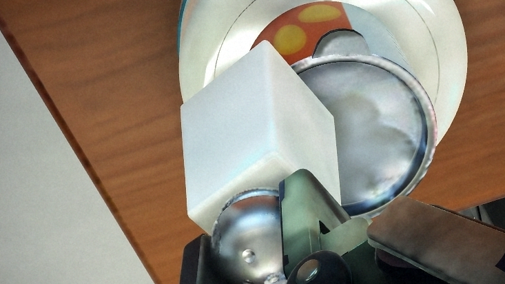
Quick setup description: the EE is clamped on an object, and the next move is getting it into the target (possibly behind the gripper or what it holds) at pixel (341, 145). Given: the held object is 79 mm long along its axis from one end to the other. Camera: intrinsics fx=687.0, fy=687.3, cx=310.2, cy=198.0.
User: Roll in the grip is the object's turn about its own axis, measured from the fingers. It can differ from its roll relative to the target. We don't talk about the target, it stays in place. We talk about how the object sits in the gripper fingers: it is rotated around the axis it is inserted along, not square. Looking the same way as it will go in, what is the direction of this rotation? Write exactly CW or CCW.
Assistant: CCW
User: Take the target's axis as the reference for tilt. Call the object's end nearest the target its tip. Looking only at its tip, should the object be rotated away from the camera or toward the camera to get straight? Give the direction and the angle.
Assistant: Away from the camera, 2°
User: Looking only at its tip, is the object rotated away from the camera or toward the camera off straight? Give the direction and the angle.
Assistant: Toward the camera, 2°
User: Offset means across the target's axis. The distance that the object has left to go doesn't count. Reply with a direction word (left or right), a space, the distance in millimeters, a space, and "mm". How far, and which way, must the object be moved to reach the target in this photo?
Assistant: right 24.7 mm
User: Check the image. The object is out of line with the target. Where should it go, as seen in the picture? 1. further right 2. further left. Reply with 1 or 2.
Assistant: 1
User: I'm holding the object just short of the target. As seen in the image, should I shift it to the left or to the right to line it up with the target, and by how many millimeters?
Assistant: To the right, 24.7 mm
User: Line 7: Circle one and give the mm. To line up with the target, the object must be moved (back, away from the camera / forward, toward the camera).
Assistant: Back, away from the camera, 17.4 mm
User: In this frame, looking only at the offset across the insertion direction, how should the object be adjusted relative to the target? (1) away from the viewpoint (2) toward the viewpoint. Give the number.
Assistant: 1
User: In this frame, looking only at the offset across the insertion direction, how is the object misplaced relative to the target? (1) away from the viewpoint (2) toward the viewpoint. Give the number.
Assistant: 2
